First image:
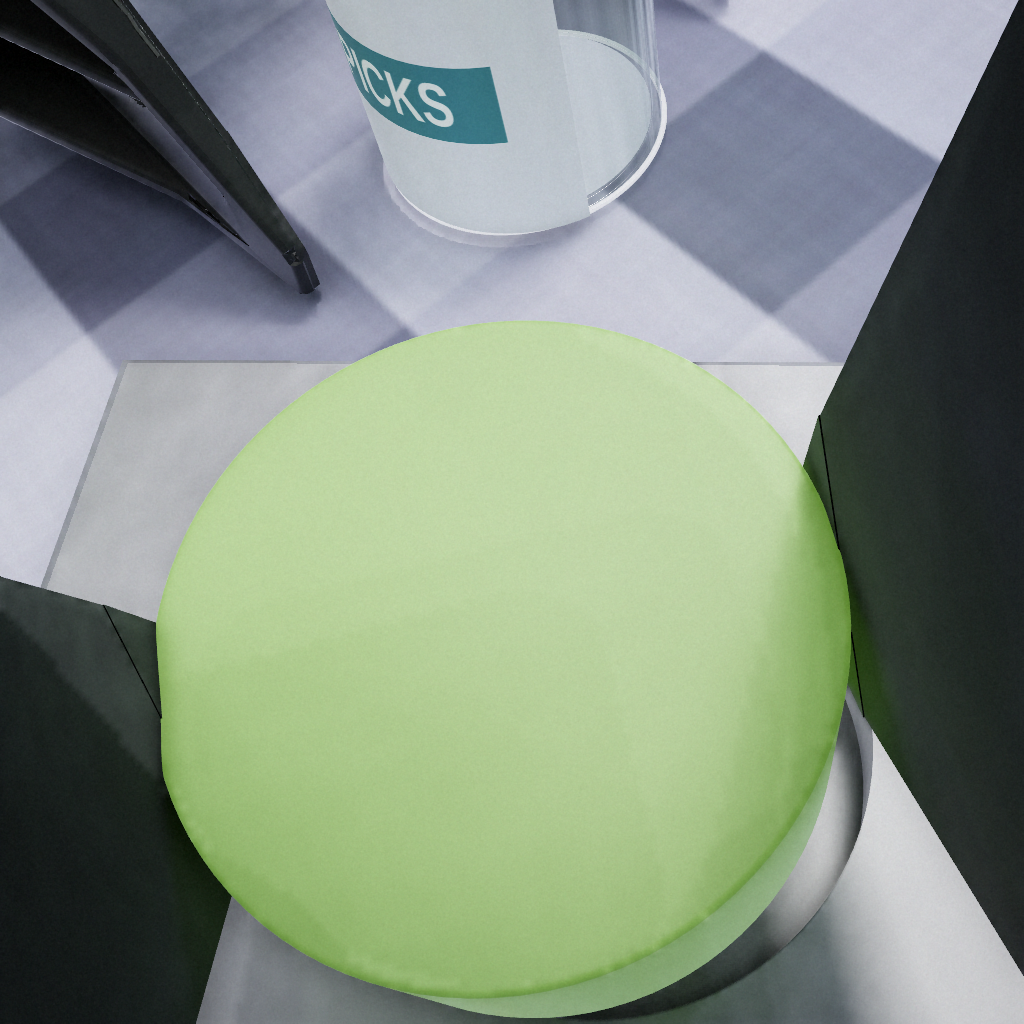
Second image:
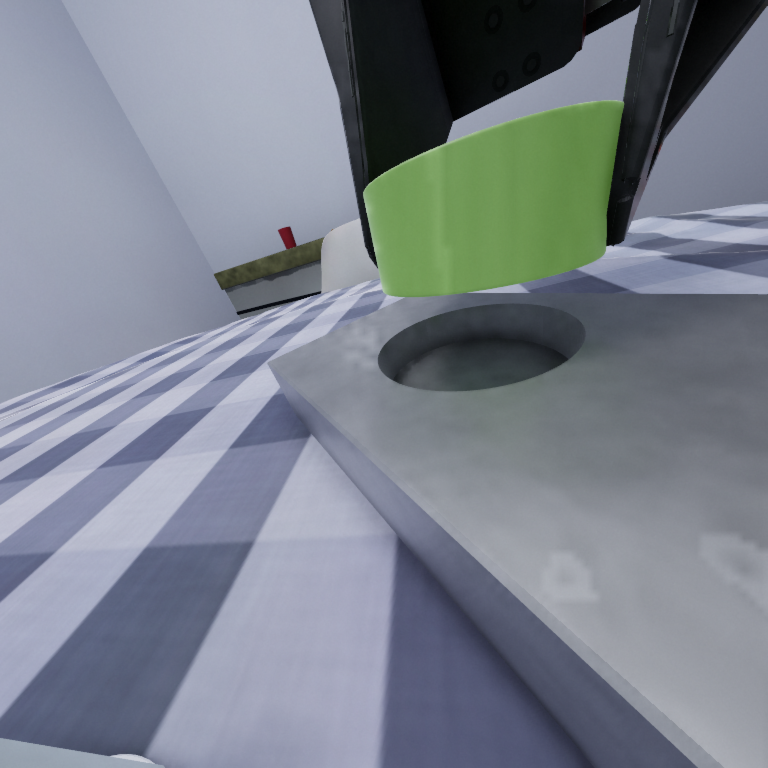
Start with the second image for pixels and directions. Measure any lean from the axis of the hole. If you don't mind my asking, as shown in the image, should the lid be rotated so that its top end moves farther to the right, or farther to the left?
Its top end should move 3° farther to the left.
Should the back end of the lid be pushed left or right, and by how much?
Left, 3°
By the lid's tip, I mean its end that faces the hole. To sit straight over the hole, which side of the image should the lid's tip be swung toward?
Right
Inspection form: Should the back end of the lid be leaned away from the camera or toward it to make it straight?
The back end should be leaned 3° toward the camera.
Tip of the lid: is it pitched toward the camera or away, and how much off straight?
Toward, 3°
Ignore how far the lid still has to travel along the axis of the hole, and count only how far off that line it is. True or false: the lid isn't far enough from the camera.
False
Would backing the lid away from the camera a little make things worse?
Yes
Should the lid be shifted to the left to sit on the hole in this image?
Yes
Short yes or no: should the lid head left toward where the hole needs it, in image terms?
Yes
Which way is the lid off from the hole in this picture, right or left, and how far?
Right, 4.3 mm
